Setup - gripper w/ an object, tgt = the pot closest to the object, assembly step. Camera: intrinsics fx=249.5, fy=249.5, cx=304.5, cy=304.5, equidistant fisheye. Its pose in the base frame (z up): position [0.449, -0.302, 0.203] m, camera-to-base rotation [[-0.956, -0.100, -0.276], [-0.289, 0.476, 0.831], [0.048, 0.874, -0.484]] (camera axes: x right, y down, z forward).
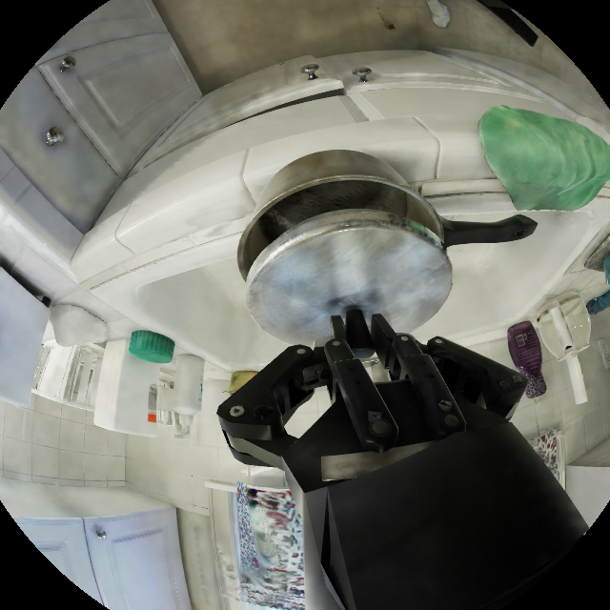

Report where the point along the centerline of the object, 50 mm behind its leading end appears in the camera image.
[358, 341]
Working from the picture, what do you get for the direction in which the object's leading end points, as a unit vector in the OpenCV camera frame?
[-0.03, -0.83, 0.56]
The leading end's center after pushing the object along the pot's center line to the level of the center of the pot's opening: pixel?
[347, 275]
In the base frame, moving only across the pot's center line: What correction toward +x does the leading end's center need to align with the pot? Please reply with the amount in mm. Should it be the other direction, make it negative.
8
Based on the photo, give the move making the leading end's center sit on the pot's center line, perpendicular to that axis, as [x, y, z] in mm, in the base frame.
[7.7, -9.7, 0.0]
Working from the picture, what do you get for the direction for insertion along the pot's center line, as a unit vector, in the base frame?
[0.00, 0.00, -1.00]
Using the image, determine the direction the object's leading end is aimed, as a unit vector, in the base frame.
[-0.04, 0.08, -1.00]
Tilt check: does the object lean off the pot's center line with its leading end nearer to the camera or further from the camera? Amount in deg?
Further, 5°
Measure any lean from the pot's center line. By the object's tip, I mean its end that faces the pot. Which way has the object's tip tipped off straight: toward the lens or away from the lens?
Away from the lens, by 5°.
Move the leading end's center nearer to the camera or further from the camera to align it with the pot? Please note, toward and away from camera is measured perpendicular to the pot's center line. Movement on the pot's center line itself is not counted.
Nearer
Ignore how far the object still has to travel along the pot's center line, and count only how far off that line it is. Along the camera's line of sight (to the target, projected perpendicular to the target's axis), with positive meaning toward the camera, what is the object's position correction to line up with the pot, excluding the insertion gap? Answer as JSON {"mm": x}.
{"mm": 12}
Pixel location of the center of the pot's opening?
[343, 266]
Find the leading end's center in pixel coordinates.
[349, 283]
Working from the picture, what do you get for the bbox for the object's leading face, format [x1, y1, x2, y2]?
[258, 208, 434, 327]
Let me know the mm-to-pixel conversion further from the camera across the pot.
0.8
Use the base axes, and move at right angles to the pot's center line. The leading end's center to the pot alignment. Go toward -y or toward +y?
-y
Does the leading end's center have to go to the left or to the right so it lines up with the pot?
Left
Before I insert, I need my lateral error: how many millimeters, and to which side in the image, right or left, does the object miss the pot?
2 mm, right
